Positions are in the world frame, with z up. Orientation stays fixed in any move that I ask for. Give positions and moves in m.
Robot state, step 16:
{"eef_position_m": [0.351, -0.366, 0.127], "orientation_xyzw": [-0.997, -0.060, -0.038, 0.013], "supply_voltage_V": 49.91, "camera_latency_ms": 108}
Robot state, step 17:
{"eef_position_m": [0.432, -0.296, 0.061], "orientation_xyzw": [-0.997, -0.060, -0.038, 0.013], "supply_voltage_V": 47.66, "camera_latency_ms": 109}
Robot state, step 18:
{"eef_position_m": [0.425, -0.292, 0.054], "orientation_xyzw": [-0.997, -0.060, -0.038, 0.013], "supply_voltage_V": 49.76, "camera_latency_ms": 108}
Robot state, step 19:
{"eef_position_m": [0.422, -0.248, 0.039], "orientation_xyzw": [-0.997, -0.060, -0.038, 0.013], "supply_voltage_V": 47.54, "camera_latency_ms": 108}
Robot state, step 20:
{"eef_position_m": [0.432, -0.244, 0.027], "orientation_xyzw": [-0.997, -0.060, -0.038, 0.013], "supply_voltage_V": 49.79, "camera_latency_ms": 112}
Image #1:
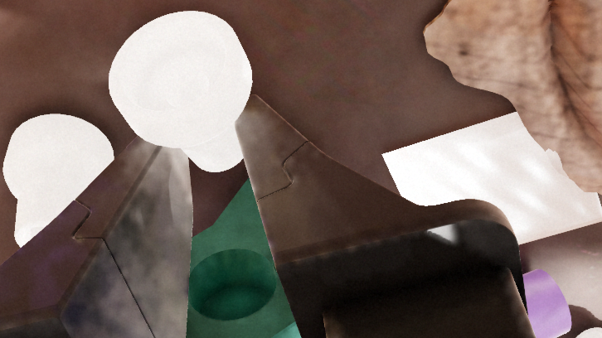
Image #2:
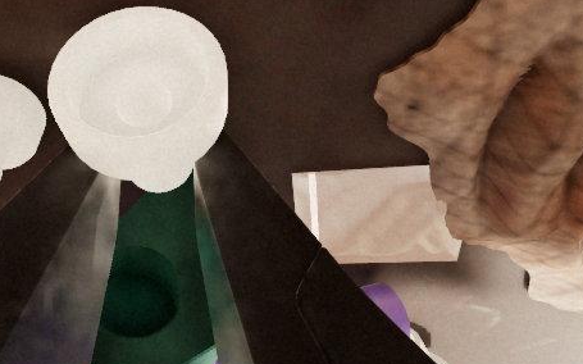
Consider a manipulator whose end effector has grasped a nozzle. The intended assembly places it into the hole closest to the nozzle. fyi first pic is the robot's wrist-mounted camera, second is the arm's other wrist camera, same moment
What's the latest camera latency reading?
112 ms
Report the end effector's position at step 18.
[0.425, -0.292, 0.054]
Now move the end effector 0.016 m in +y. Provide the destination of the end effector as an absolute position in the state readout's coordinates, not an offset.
[0.432, -0.228, 0.027]
